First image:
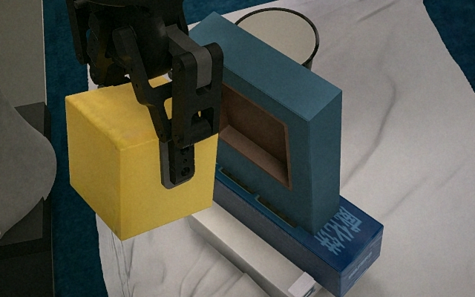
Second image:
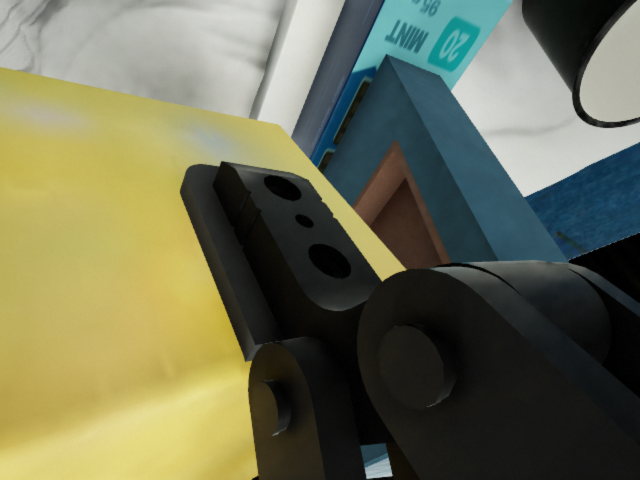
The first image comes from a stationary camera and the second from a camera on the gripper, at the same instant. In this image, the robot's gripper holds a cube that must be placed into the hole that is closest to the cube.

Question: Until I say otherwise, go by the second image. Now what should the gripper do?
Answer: Swing the cube's back end 12° up in the image and 20° farther from the camera, pivoting on its leading end. Roll it 9° clockwise, as seen from its back end. Move the cube 0.6 cm up in the image and 2.4 cm farther from the camera. Then guide it straight in.
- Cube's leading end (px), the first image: [186, 139]
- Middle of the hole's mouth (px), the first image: [247, 130]
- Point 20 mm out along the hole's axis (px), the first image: [227, 147]
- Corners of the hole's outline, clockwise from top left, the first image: [202, 69], [284, 125], [289, 187], [217, 134]
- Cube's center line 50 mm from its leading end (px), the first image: [121, 160]
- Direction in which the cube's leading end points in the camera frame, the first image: [0.78, -0.28, 0.55]
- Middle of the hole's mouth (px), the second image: [369, 281]
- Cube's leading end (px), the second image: [289, 289]
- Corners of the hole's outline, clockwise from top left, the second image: [394, 149], [466, 321], [344, 409], [320, 260]
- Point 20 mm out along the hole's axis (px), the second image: [324, 275]
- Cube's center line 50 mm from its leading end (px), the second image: [101, 321]
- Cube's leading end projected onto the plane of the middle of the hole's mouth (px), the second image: [403, 301]
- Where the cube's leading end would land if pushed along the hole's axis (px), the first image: [228, 102]
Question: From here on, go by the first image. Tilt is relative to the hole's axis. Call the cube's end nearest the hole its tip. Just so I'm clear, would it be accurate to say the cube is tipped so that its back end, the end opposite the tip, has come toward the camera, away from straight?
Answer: Yes
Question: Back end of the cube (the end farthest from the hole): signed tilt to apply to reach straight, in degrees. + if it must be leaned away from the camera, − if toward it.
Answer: 14°
